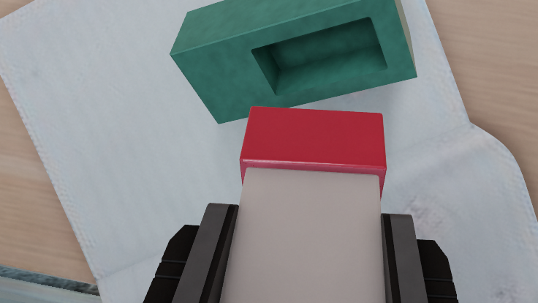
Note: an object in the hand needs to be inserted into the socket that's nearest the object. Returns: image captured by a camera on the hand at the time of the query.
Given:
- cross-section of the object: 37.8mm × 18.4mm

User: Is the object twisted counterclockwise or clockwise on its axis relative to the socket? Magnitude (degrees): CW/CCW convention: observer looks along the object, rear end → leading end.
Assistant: 22° clockwise

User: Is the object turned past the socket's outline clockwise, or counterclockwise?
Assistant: clockwise

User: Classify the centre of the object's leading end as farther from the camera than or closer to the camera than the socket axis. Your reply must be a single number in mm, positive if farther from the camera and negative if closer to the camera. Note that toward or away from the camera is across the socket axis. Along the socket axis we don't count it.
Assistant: 2.3

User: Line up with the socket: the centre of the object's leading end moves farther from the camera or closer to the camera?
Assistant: Closer

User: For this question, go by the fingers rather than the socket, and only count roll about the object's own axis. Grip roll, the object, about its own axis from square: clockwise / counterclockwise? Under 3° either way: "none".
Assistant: none

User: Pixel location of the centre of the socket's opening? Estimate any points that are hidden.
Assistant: (319,59)

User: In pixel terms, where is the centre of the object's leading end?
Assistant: (315,130)

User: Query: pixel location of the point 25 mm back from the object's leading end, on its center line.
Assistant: (310,199)

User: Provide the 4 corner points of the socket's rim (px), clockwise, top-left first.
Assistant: (250,49), (370,16), (388,68), (276,96)

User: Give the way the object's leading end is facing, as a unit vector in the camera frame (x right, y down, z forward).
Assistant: [0.07, -0.66, 0.75]

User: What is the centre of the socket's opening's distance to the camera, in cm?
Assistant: 16.8 cm

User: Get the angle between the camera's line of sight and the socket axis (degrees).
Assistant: 39

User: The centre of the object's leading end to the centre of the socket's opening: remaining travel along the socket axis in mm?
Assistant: 31.1 mm

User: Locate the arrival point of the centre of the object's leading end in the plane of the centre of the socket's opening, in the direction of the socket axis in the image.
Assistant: (319,64)
